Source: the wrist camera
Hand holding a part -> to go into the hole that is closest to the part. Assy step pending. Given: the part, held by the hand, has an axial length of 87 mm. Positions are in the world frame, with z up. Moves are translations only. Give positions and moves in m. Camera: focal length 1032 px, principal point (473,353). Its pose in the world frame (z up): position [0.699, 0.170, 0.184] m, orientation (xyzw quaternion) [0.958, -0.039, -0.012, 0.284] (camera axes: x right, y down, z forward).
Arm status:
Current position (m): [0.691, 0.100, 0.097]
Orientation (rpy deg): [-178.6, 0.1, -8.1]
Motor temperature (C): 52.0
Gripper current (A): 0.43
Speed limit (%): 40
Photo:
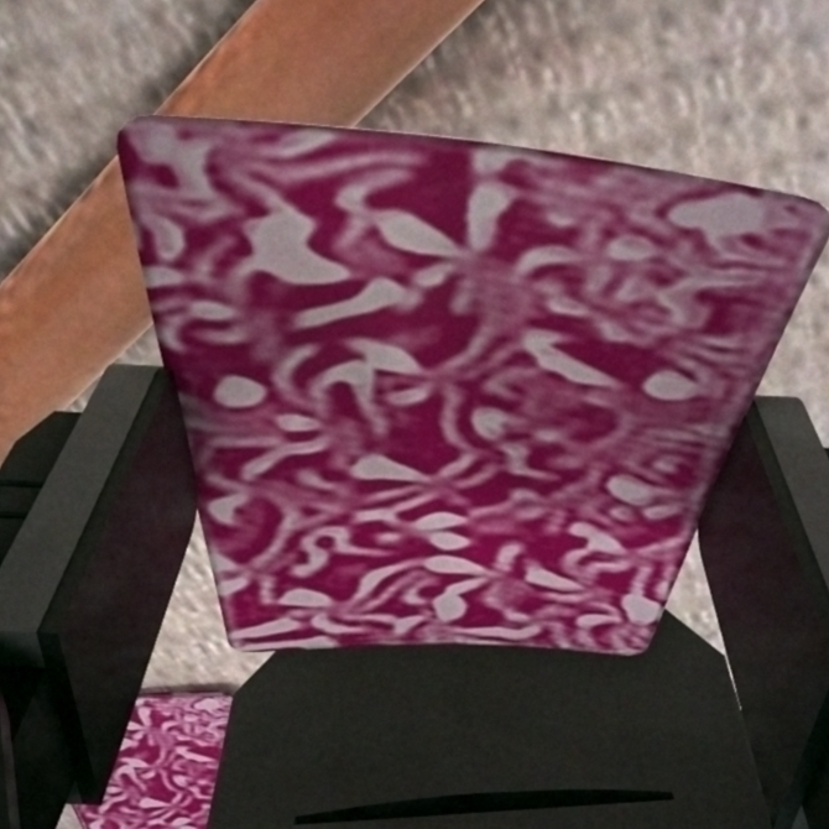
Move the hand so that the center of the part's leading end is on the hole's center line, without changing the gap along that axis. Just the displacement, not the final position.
[0.003, 0.000, 0.003]
